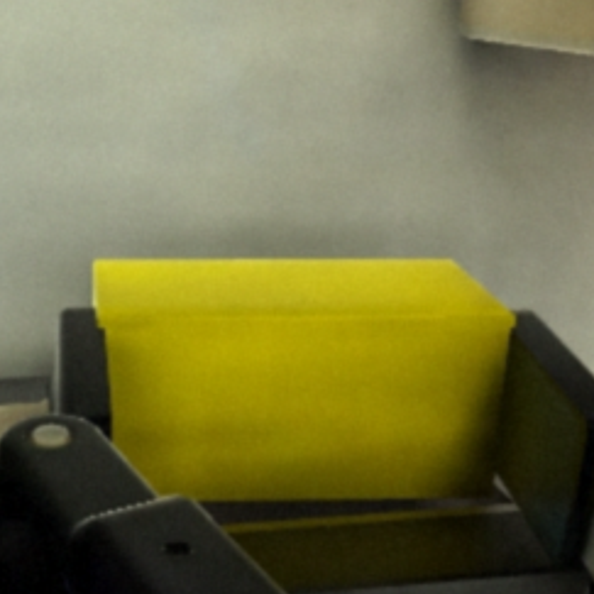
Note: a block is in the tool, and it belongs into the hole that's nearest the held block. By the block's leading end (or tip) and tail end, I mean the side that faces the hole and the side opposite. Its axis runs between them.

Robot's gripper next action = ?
Twist the block 7° counterclockwise, as seen from its tail end. Then slide it straight in.

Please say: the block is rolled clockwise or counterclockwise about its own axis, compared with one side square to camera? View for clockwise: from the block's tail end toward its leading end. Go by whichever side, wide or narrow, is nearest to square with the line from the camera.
Counterclockwise
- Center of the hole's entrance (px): [280, 470]
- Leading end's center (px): [279, 458]
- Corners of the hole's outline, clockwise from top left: [71, 441], [424, 419], [515, 503], [98, 534]
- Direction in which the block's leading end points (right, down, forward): [-0.01, 0.95, 0.32]
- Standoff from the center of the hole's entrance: 2.0 mm
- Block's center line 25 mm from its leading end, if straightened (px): [287, 308]
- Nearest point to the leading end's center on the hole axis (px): [280, 458]
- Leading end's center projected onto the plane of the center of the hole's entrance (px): [279, 469]
